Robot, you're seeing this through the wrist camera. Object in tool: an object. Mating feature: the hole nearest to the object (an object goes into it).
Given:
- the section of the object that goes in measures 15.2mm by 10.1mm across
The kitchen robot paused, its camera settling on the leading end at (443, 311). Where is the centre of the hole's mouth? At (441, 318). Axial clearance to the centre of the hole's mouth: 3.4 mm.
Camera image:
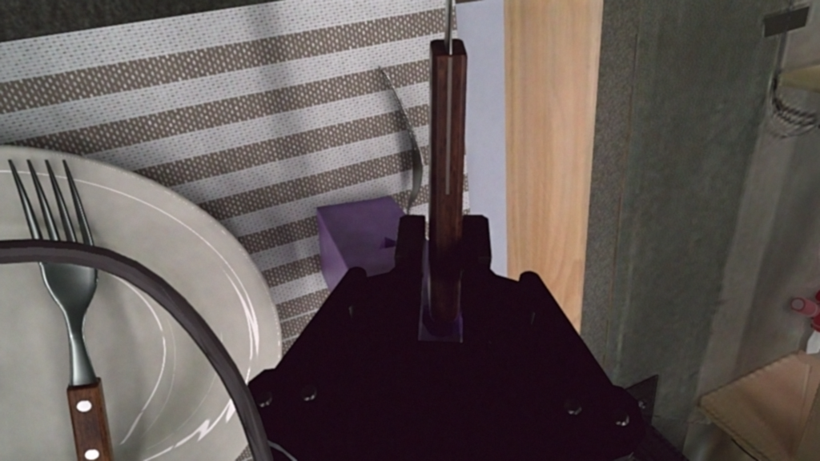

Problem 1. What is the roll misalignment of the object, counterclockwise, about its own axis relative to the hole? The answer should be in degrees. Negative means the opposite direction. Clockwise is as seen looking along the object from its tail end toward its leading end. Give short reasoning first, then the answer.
Across its leading end, its midline runs from (431, 311) to (455, 310)
Matched to the hole, that would run from (431, 314) to (454, 308)
So it's rolled about 19° clockwise
Answer: -19
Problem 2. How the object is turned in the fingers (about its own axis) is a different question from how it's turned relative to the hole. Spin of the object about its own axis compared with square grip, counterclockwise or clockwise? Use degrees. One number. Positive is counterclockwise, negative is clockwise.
+5
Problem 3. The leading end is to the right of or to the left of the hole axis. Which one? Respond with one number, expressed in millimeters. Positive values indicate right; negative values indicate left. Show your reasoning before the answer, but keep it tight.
Leading end at (443, 311), hole at (441, 318)
Gap along the axis ≈ 3.4 mm
Pushed straight in, it lands at (442, 319)
Its miss has a component of 0.9 px right
Scale that way ≈ 2.8 px/mm
Offset = 0.9 / 2.8 = 0.3 mm
Answer: +0.3
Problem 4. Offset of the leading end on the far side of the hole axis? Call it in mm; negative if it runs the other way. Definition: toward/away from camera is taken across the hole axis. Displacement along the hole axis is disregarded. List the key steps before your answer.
Leading end at (443, 311), hole at (441, 318)
Gap along the axis ≈ 3.4 mm
Pushed straight in, it lands at (442, 319)
Its miss has a component of 0.6 px to the near side
Scale that way ≈ 1.66 px/mm
Offset = 0.6 / 1.66 = 0.4 mm
Answer: -0.4
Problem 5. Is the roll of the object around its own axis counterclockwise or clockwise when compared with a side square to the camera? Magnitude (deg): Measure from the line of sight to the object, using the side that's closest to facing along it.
counterclockwise, 5°
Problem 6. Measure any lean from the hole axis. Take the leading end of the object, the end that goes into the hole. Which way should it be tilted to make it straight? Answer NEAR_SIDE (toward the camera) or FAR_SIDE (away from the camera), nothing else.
NEAR_SIDE
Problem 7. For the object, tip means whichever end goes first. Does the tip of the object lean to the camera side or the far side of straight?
It leans to the far side, by 11°.
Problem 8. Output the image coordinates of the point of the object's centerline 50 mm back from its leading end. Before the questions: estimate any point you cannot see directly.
(445, 193)
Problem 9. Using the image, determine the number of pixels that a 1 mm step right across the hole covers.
2.8
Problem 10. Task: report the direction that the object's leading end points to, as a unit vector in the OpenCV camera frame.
[0.02, 0.80, 0.60]
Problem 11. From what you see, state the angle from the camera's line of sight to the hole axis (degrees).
54°
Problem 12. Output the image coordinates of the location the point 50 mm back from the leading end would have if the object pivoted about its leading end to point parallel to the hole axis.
(447, 179)
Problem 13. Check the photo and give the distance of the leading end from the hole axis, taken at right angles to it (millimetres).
0.5 mm
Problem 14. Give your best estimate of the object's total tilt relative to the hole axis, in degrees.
11°
